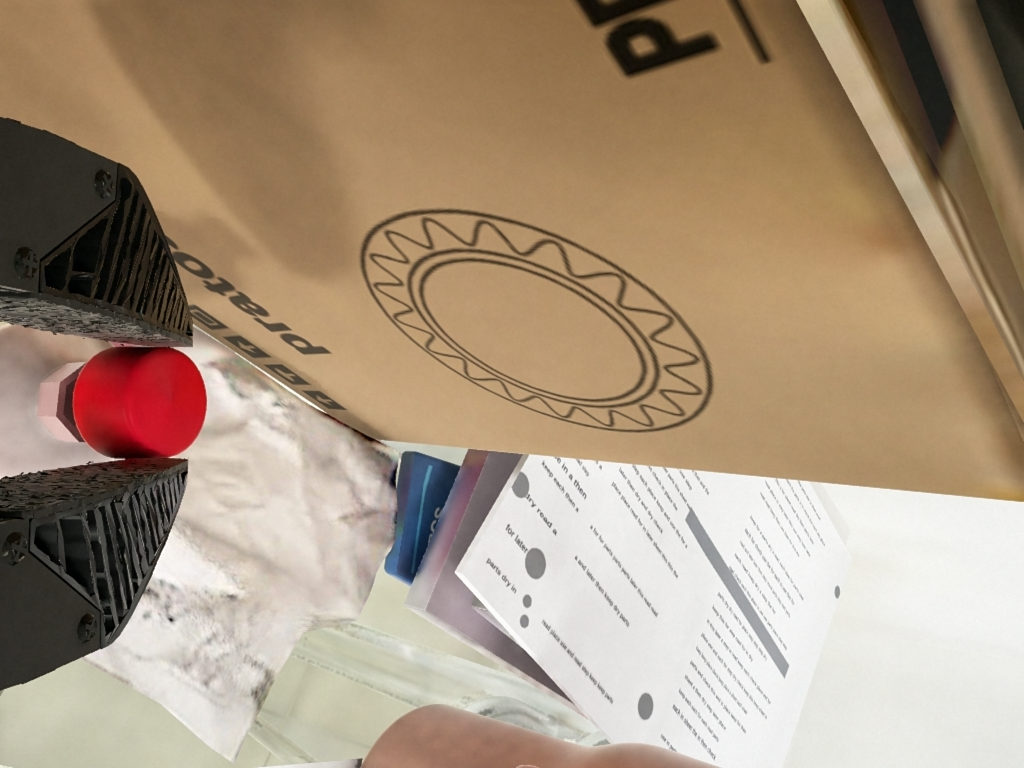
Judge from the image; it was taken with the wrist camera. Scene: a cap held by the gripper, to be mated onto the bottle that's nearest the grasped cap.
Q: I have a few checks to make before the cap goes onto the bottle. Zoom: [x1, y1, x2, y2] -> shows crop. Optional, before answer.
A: [20, 310, 200, 490]
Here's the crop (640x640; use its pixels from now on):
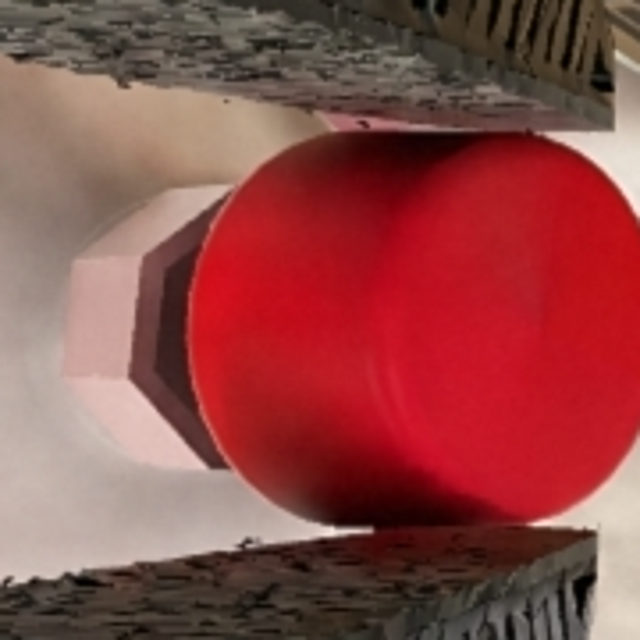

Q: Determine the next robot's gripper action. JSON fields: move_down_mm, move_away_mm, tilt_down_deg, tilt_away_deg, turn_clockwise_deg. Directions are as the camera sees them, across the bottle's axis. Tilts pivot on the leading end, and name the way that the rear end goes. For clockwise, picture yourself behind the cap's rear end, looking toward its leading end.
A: {"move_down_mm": 0.0, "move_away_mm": -0.3, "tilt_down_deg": 1, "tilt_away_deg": -22, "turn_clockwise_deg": 0}

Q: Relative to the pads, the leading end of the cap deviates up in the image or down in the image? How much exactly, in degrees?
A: down, 2°

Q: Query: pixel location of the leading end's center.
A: (339, 329)

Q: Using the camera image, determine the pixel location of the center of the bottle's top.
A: (287, 329)

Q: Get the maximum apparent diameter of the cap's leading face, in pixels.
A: 395 px

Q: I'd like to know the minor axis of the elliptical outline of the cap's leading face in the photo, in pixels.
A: 313 px

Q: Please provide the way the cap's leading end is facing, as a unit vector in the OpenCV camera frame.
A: [-0.93, 0.01, 0.37]

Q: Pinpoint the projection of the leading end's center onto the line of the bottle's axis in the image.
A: (335, 330)

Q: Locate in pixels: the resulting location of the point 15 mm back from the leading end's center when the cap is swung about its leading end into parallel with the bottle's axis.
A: (447, 331)

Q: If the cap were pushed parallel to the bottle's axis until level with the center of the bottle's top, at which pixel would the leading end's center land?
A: (291, 328)

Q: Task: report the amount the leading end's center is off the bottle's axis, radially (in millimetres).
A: 0.3 mm
